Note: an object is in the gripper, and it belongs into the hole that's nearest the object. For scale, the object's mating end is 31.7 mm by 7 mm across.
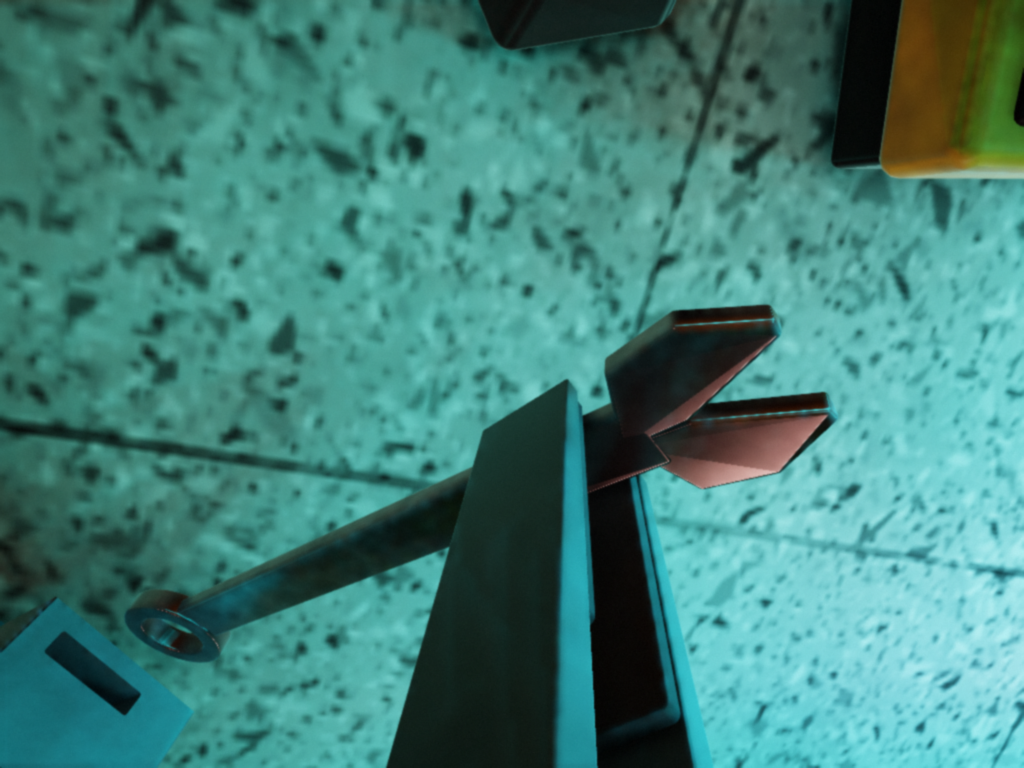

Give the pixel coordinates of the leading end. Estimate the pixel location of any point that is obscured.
(154, 636)

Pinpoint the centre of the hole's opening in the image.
(94, 673)

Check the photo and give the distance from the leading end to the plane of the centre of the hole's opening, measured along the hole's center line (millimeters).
7 mm

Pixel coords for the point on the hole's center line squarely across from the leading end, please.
(105, 669)

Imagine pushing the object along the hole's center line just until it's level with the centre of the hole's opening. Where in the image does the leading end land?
(143, 641)

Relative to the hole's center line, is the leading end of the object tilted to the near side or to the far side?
Far side

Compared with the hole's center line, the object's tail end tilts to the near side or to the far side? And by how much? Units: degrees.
Near side, 5.4 degrees

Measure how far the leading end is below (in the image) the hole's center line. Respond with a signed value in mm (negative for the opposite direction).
-3

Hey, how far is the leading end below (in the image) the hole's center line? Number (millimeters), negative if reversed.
-3

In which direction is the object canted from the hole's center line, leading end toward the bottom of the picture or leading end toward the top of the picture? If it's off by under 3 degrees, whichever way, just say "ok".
ok

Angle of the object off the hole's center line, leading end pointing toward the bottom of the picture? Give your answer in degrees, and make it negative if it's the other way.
-0.2

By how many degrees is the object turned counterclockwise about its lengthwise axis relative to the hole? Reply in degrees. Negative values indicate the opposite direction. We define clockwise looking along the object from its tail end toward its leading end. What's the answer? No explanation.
7.1

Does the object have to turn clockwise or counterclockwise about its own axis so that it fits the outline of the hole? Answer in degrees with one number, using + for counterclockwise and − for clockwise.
-7.1

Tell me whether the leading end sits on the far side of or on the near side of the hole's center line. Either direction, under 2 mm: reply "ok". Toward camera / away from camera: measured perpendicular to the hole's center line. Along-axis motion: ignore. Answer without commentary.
Far side

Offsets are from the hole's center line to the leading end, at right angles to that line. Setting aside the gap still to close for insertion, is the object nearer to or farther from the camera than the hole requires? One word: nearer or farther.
farther

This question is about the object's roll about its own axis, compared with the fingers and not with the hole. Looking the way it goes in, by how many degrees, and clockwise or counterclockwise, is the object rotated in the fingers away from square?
It's rotated 6.3° counterclockwise away from square.
